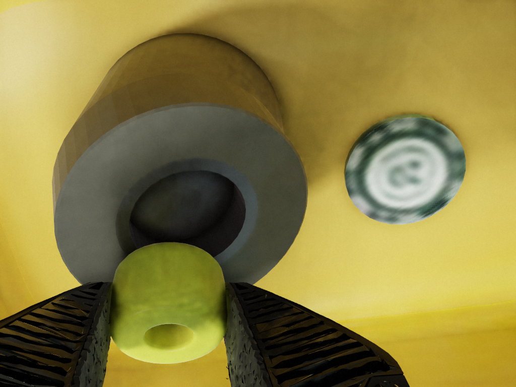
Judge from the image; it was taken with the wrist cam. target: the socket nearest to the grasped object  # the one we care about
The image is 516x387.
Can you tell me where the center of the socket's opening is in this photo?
(189, 220)
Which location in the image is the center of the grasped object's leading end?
(169, 272)
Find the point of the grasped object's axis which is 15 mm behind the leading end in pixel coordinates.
(169, 323)
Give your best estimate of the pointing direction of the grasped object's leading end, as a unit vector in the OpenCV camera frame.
[-0.10, -0.71, 0.69]
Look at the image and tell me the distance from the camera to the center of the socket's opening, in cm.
15.6 cm
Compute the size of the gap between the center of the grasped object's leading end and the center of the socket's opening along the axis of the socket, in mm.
6 mm
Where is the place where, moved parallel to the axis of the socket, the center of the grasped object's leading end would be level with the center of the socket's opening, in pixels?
(165, 258)
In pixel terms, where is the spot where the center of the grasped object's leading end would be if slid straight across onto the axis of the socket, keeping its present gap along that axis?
(193, 233)
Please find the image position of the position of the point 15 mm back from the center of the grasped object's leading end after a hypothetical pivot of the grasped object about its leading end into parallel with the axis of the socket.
(180, 313)
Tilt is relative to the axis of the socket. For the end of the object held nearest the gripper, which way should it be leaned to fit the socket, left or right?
right
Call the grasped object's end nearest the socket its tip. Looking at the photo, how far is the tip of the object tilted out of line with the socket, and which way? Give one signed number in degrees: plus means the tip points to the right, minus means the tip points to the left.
13°
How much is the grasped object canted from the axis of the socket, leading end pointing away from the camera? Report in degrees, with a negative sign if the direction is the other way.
-9
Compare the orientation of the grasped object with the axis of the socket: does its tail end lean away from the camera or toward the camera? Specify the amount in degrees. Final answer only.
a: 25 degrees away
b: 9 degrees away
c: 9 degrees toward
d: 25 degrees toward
b
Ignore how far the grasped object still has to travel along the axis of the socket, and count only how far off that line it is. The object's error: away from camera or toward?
Away from the camera.
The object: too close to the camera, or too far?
Too far
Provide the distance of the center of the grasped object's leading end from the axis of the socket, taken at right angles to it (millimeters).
13 mm
